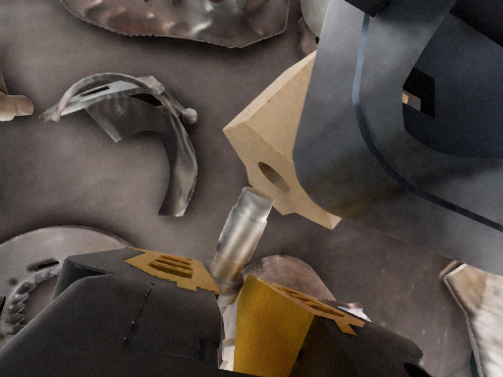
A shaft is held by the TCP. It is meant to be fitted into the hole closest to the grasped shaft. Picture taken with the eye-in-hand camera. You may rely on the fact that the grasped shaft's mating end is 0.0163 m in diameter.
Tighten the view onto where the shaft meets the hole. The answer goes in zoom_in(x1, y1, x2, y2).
zoom_in(110, 110, 350, 350)
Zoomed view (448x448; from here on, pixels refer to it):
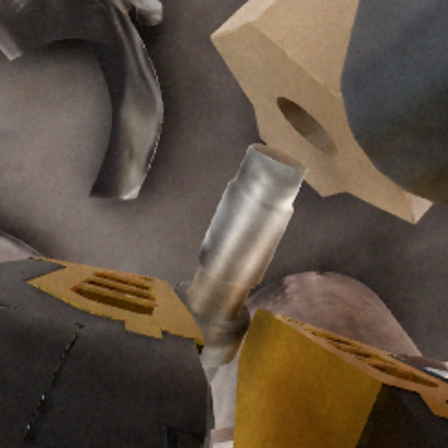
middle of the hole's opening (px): [306, 126]
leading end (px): [279, 155]
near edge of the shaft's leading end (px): [279, 161]
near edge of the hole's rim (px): [314, 118]
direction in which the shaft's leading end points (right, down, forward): [0.40, -0.90, -0.16]
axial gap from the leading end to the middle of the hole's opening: 9.4 mm
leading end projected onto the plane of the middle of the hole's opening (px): [308, 125]
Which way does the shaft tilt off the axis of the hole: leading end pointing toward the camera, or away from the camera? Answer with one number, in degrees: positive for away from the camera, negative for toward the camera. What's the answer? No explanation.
-19.1
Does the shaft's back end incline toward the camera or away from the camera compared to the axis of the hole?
away
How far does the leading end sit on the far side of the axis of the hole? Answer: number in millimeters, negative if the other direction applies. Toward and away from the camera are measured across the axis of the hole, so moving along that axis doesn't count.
-1.8
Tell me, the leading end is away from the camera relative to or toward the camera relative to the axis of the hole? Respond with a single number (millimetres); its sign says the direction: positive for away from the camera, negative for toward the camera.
-1.8
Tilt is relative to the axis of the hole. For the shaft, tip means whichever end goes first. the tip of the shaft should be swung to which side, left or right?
right
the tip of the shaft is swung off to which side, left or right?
left
